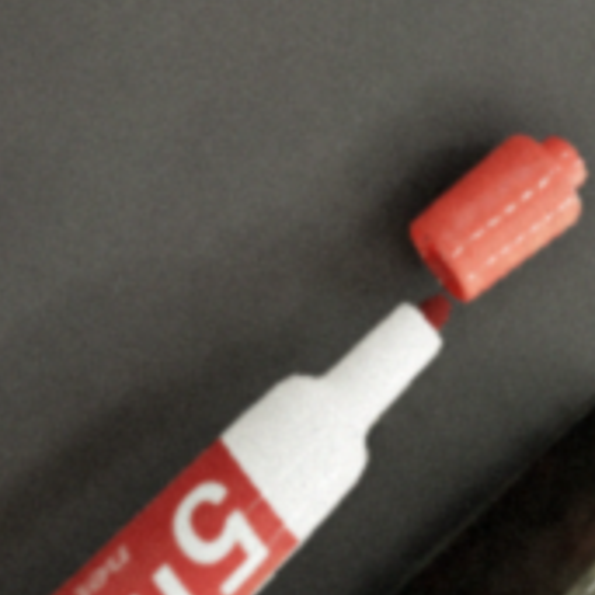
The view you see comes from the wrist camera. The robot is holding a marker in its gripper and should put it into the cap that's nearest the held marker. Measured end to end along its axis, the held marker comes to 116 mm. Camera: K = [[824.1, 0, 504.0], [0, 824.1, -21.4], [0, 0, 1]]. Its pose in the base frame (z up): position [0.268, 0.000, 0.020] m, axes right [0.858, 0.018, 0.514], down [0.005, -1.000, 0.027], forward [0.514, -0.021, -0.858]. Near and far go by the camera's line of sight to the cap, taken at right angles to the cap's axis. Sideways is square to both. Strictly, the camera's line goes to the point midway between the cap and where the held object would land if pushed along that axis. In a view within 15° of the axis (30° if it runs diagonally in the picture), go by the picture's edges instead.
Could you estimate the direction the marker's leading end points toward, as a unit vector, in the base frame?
[0.84, 0.54, -0.09]

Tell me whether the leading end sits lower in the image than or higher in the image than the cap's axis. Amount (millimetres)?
Lower, 5 mm

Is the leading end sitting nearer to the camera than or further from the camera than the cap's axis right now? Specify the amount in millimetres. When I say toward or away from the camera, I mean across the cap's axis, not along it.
Unclear from this view: somewhere between 9 mm nearer and 3 mm further. A closer look or another angle would help.

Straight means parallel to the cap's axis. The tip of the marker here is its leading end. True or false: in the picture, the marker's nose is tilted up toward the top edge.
True

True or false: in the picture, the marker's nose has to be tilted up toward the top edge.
False

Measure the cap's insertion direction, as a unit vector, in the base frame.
[0.87, 0.50, 0.00]

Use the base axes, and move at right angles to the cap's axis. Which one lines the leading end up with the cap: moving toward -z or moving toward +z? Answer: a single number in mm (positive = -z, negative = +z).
6

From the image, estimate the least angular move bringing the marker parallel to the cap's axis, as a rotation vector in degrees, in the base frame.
[3, -5, -3]
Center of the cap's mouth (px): (437, 263)
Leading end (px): (446, 299)
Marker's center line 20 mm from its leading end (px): (347, 400)
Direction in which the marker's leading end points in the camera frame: [0.68, -0.54, 0.50]
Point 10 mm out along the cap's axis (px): (387, 304)
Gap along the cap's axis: 3 mm
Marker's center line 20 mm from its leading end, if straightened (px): (338, 390)
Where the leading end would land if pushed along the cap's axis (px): (460, 287)
